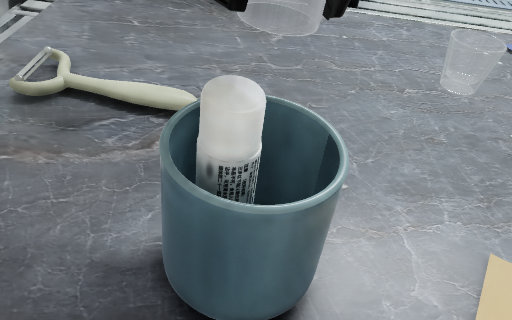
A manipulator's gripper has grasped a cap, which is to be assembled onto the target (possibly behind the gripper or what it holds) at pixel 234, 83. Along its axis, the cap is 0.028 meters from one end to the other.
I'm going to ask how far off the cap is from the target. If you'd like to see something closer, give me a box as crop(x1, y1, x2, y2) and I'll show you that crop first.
crop(170, 0, 350, 180)
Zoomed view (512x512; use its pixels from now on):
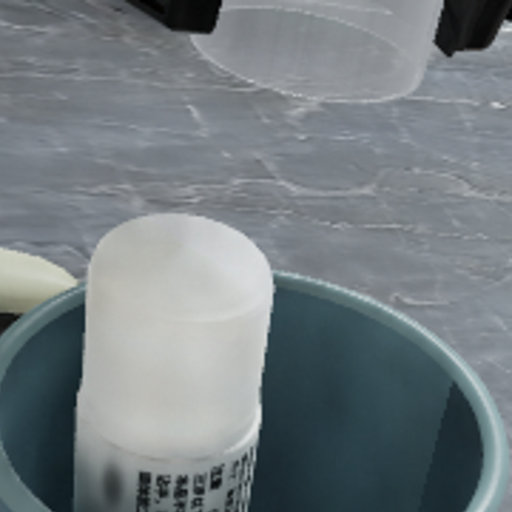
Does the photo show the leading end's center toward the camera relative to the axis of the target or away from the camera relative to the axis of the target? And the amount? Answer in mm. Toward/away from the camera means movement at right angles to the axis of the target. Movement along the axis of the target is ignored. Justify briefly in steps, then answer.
Leading end at (306, 51), target at (182, 237)
Gap along the axis ≈ 27.0 mm
Pushed straight on, it lands at (274, 268)
Its miss has a component of 19.3 px toward the camera
Scale that way ≈ 4.18 px/mm
Offset = 19.3 / 4.18 = 4.6 mm
=> toward, 4.6 mm
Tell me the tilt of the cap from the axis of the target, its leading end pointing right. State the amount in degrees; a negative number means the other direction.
-4
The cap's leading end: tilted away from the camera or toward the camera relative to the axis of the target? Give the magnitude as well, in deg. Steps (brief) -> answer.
If it were straight, the cap would be seen about 69° from end-on
It's seen about 70° from end-on
Its back end leans 70 - 69 = 1° away from the camera, so its leading end points toward the camera
=> toward, 1°
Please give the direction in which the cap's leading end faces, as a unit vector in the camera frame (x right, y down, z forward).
[-0.17, 0.77, 0.62]
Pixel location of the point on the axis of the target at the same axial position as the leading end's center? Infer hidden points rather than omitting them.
(201, 22)
